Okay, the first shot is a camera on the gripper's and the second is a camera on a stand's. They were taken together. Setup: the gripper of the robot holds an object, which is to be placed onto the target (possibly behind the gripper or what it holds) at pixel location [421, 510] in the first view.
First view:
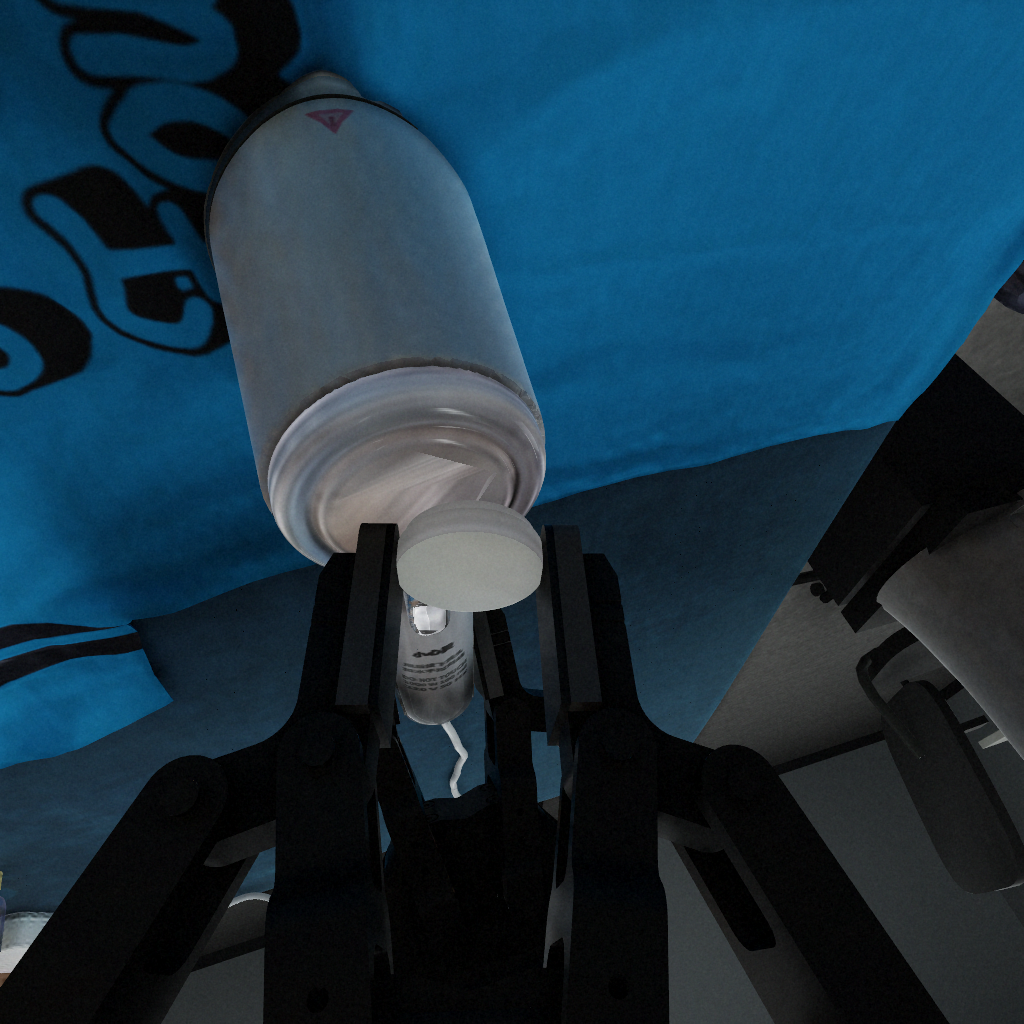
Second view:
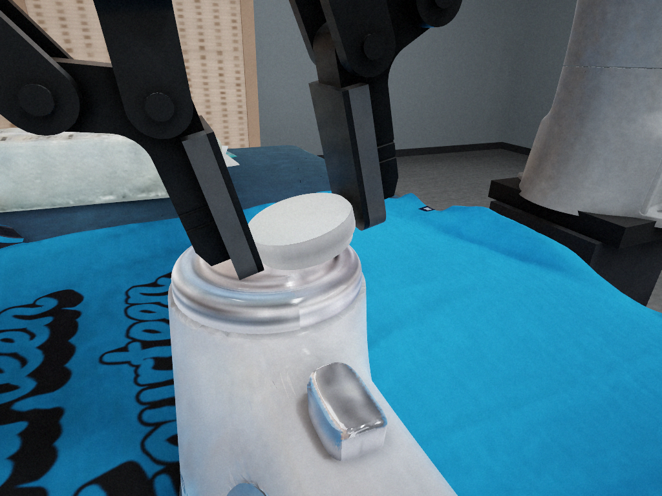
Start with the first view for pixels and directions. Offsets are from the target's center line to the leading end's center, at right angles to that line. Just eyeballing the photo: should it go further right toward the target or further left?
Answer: It should go further left.

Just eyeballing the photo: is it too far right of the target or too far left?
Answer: It's too far right.

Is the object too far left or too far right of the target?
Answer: right

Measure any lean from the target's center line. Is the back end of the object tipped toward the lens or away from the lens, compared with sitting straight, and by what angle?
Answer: Toward the lens, 2°

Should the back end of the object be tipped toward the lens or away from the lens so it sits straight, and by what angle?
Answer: Away from the lens, 2°

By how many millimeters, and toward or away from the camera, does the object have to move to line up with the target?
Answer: 8.8 mm toward the camera.

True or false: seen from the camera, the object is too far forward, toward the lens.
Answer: False

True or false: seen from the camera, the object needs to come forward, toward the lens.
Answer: True

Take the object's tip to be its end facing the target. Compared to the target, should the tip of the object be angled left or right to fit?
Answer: Left.

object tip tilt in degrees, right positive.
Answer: 15
